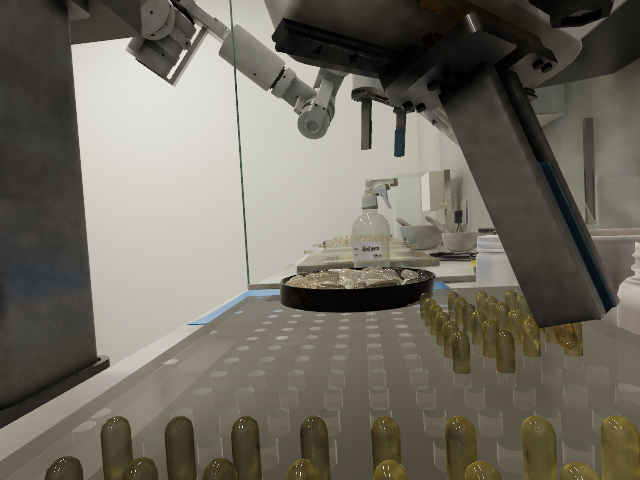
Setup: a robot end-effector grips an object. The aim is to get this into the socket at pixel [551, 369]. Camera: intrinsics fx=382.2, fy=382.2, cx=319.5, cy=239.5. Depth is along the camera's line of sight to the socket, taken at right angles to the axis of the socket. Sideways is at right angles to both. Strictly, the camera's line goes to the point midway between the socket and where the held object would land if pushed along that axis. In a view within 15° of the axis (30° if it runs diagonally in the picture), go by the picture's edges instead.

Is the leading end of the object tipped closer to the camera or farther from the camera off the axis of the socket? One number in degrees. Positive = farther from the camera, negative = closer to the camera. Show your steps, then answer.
If it were straight, the object would be seen about 73° from end-on
It's seen about 77° from end-on
Its back end leans 77 - 73 = 4° farther from the camera, so its leading end points closer to the camera
Answer: -4

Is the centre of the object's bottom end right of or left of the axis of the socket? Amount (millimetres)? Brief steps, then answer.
Leading end at (570, 348), socket at (551, 369)
Gap along the axis ≈ 8.4 mm
Pushed straight in, it lands at (570, 372)
Its miss has a component of 20.0 px right
Scale that way ≈ 3.39 px/mm
Offset = 20.0 / 3.39 = 5.9 mm
Answer: 5.9 mm right

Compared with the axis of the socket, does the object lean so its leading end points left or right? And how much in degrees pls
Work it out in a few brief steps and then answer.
Leading end at (570, 348)
10 mm back along its center line: (561, 320)
If it were straight, that would be at (569, 320)
The difference has a component of 8.3 px left
At about 3.43 px/mm, that's 8.3 / 3.43 = 2.4 mm
Its back end leans asin(2.4 / 10) = 14° that way, so its leading end points right
Answer: 14° right
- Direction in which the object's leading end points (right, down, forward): [0.23, 0.96, -0.14]
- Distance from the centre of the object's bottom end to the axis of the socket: 5.9 mm
